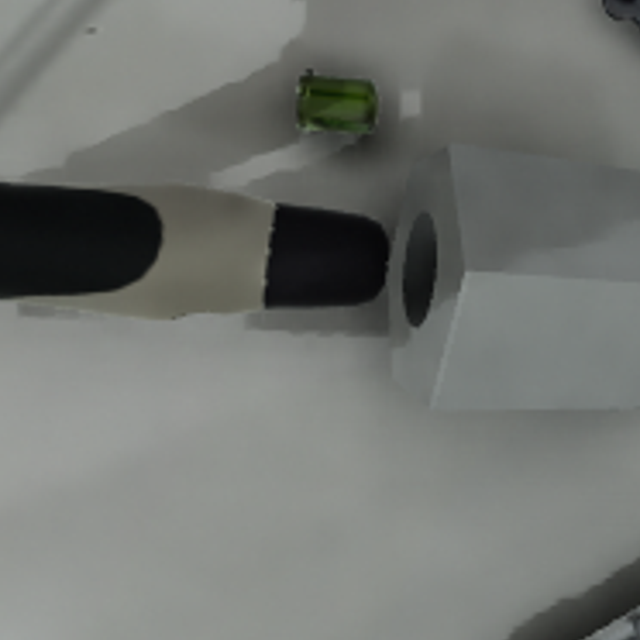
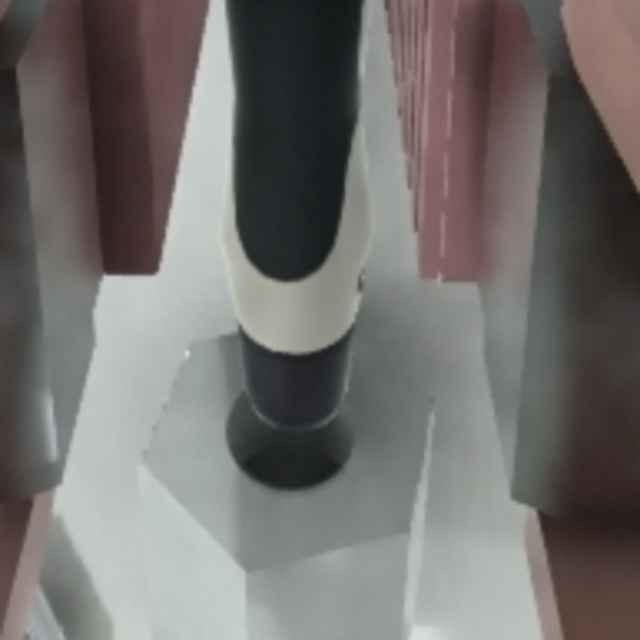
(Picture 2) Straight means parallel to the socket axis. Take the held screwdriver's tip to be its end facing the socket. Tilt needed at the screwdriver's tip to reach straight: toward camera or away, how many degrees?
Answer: Away, 3.7°
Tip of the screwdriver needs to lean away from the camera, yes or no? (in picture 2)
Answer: Yes
